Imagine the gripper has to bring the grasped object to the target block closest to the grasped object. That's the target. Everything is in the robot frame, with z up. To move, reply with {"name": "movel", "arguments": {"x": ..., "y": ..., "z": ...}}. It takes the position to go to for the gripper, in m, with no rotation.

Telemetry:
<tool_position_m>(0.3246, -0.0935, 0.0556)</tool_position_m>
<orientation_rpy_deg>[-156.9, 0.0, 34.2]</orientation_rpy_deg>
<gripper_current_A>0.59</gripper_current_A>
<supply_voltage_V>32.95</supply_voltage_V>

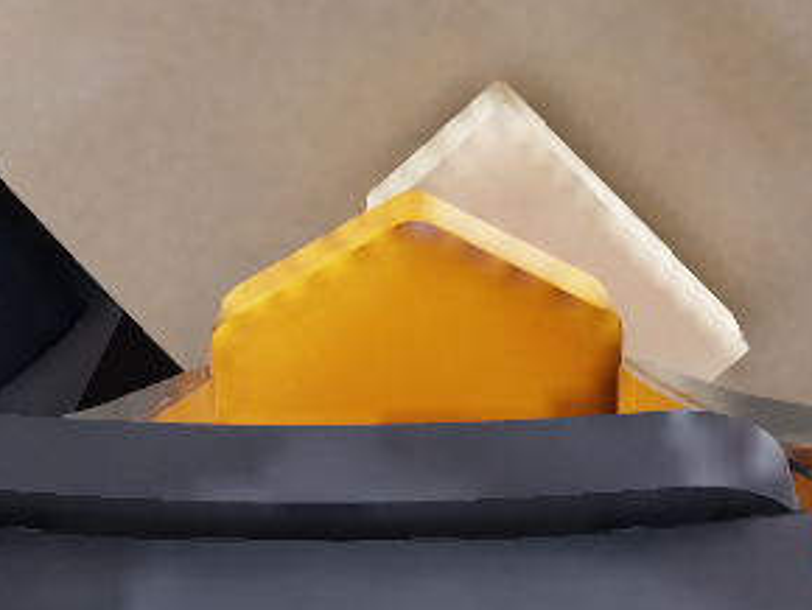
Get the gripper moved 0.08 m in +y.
{"name": "movel", "arguments": {"x": 0.3246, "y": -0.0135, "z": 0.0556}}
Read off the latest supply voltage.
32.95 V
